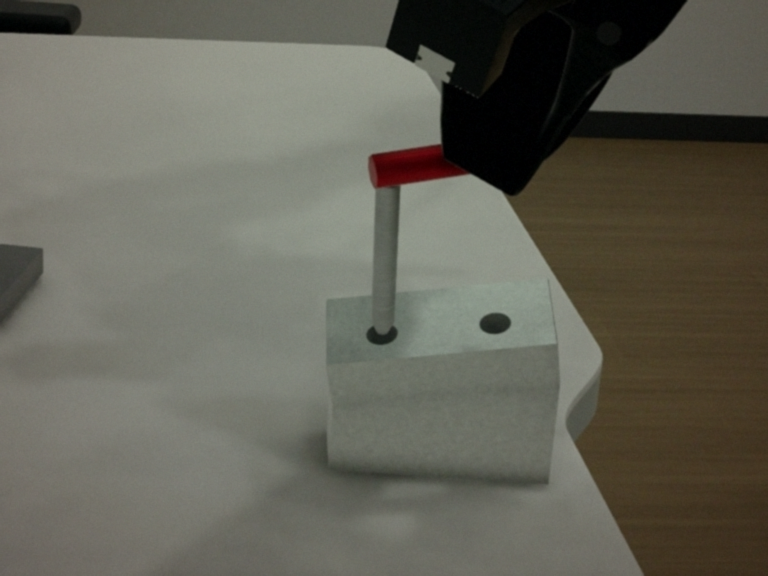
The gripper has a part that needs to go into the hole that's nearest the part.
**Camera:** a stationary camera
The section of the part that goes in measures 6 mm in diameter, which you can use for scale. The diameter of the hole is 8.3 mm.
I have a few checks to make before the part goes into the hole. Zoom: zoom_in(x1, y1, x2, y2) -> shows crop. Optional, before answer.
zoom_in(320, 230, 510, 420)
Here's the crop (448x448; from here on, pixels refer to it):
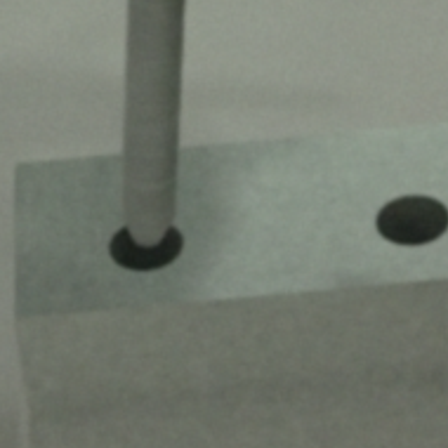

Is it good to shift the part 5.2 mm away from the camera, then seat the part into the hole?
No. Tilt the part's tail end 8° left, pivoting on its leading end. Then make that move, and guide it straight in.
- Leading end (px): x=146, y=239
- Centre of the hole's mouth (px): x=146, y=245
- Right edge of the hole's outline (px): x=183, y=239
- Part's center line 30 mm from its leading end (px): x=155, y=26
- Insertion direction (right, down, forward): [0.11, 0.75, 0.66]
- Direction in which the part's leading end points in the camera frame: [-0.03, 0.75, 0.66]
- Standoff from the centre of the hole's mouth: 5.6 mm
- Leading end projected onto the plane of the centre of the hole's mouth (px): x=152, y=277
